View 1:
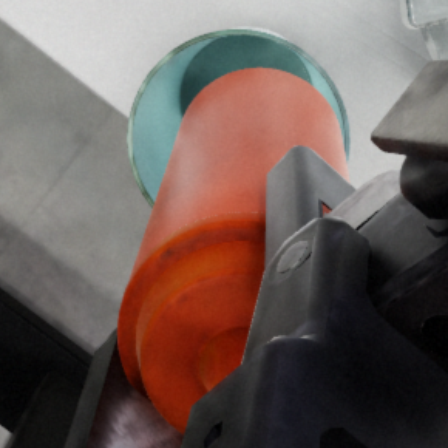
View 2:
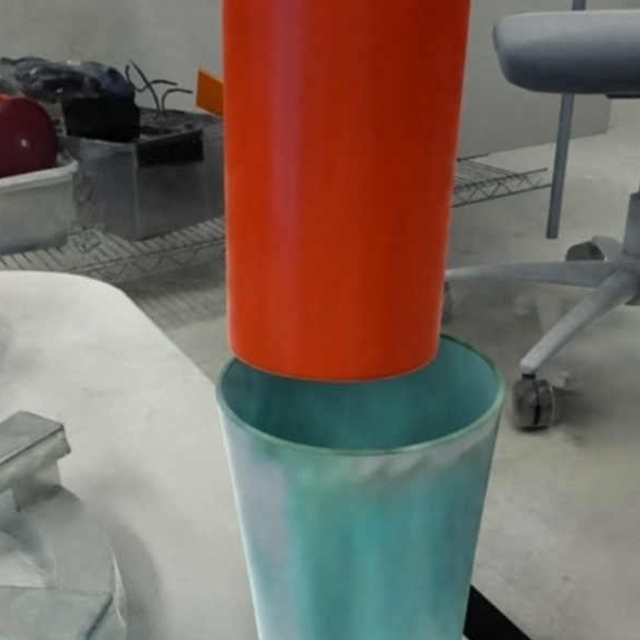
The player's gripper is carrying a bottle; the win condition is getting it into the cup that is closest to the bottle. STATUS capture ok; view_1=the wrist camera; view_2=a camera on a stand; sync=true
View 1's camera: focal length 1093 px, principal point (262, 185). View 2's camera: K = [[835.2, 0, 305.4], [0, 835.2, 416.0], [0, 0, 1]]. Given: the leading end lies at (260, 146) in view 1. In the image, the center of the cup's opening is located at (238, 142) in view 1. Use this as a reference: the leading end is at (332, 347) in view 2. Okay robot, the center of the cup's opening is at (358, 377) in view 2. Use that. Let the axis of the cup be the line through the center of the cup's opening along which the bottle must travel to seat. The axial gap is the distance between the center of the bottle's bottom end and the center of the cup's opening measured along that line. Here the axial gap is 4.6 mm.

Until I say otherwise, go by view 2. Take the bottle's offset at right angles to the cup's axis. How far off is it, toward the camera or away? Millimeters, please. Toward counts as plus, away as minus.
-1.8 mm

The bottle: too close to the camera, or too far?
Too far

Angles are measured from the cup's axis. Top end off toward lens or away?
away

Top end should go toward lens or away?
toward

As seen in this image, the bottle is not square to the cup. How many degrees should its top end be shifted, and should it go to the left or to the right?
3 degrees, to the left

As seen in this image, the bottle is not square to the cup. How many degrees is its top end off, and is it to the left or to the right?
3 degrees, to the right
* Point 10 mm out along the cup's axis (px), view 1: (236, 150)
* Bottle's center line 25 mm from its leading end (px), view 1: (257, 188)
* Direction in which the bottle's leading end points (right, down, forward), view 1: [0.02, -0.34, 0.94]
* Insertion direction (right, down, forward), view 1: [0.01, -0.22, 0.98]
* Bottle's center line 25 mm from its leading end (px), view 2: (338, 190)
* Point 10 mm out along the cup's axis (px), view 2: (358, 320)
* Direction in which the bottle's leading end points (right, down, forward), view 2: [-0.02, 0.92, 0.39]
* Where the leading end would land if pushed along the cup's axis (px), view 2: (332, 372)
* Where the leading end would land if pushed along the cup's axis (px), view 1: (260, 142)
